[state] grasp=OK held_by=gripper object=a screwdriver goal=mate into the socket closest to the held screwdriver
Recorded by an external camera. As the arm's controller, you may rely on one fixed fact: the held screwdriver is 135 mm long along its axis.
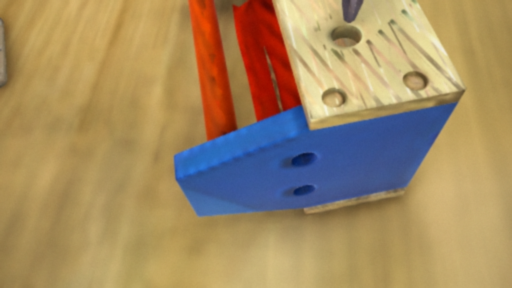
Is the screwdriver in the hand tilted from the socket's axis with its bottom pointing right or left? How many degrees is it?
1° left
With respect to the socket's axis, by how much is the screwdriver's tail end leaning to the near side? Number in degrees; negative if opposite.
-4
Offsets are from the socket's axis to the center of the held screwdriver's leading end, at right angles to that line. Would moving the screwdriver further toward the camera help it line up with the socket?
Yes
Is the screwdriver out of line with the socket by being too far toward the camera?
No
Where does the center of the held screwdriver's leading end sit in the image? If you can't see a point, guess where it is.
(348, 20)
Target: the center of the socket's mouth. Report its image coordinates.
(346, 35)
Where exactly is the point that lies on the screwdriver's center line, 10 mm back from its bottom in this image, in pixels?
(351, 3)
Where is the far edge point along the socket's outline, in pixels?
(348, 24)
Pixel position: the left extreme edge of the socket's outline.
(331, 33)
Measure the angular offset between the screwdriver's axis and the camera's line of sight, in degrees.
52
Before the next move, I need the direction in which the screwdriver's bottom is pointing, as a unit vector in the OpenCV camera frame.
[0.05, 0.56, 0.83]
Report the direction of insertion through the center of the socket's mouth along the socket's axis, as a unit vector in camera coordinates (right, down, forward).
[0.09, 0.50, 0.86]
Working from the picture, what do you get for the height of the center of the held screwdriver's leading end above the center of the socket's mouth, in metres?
0.0028
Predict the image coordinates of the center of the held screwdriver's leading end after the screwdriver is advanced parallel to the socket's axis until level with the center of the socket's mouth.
(348, 24)
